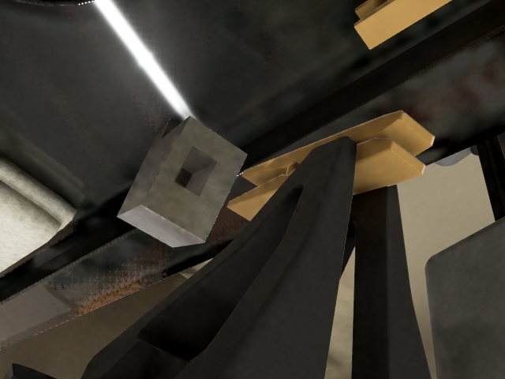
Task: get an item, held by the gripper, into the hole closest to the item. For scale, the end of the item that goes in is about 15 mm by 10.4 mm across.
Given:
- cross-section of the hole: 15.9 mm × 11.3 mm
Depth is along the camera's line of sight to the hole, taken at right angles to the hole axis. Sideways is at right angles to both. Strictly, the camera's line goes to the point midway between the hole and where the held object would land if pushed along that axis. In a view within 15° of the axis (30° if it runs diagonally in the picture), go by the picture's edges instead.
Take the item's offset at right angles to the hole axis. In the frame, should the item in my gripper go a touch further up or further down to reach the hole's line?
up
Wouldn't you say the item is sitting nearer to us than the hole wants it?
No
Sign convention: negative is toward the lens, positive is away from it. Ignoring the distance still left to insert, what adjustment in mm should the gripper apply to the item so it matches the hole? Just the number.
-8
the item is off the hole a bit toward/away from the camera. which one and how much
away, 8 mm
